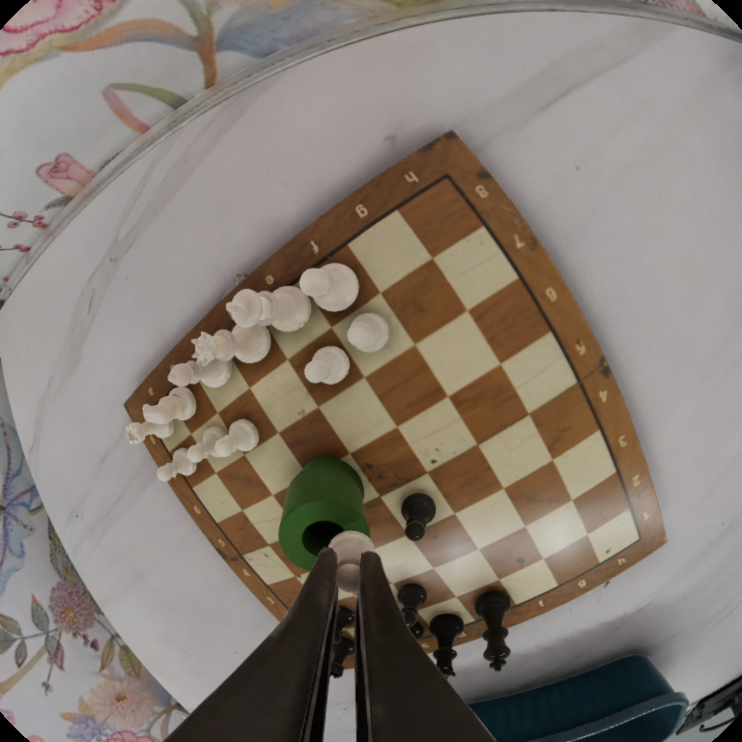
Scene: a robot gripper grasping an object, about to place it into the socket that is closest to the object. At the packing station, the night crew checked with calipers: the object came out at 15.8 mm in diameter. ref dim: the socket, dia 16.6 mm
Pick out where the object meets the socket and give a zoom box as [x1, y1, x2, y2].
[260, 460, 440, 640]
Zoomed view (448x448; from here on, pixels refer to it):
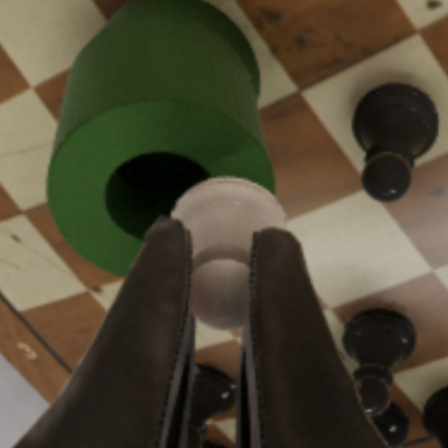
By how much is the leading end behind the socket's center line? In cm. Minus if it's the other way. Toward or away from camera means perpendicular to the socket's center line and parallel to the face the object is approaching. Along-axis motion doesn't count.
-0.23
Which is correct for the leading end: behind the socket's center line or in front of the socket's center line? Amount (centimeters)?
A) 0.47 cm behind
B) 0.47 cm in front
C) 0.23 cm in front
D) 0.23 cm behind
C
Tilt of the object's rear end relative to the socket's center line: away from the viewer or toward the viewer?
Toward
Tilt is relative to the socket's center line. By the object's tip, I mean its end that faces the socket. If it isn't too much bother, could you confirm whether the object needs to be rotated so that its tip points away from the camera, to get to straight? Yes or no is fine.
No
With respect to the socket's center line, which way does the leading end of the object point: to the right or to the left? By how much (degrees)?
5.3° right
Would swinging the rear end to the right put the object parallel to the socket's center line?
Yes
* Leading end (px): (228, 229)
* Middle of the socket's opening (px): (161, 199)
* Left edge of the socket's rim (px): (104, 201)
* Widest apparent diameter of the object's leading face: 118 px
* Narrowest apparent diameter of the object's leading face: 103 px
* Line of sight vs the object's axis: 23.3°
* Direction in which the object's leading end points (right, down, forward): [-0.03, 0.11, 0.99]
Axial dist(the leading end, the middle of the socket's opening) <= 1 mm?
No
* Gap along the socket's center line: 1.20 cm
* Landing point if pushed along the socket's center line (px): (221, 182)
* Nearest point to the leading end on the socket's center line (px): (162, 246)
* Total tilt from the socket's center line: 13.9°
